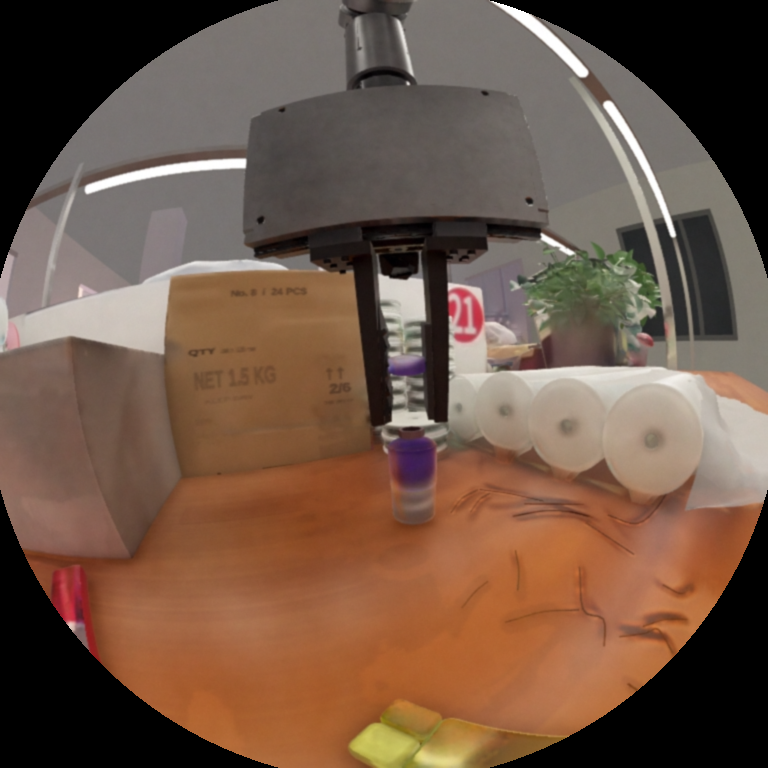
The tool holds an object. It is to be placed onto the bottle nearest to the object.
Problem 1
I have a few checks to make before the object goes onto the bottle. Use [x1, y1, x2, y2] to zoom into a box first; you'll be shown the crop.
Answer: [320, 320, 460, 460]
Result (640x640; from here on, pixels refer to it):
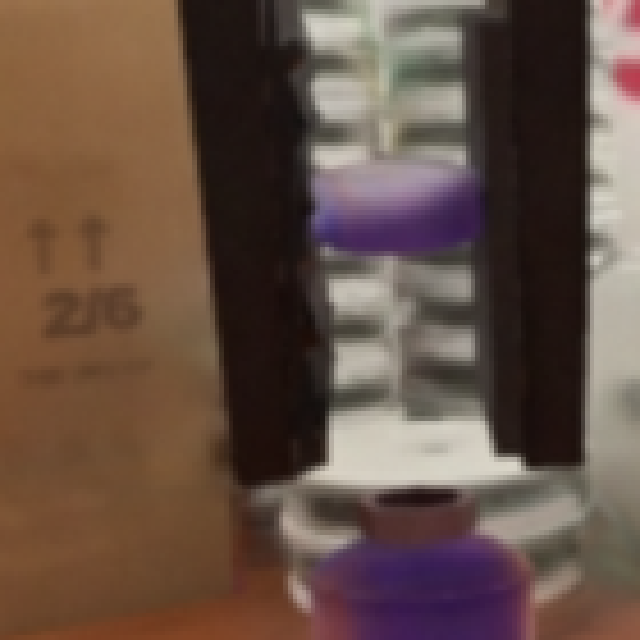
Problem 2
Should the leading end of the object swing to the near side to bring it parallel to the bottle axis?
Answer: Yes
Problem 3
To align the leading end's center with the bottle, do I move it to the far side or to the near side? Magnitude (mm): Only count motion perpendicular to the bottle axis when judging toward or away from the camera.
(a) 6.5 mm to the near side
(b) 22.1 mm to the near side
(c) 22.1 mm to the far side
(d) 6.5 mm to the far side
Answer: d
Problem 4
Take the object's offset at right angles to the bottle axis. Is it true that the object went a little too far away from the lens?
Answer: No
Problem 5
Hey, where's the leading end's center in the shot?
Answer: (397, 237)
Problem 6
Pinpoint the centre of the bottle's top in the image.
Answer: (417, 497)
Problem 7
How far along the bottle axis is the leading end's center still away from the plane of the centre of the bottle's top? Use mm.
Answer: 29.7 mm
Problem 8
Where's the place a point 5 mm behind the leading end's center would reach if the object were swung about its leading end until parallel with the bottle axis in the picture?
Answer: (394, 190)
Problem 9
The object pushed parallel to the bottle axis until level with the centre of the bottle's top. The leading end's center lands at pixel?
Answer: (411, 512)
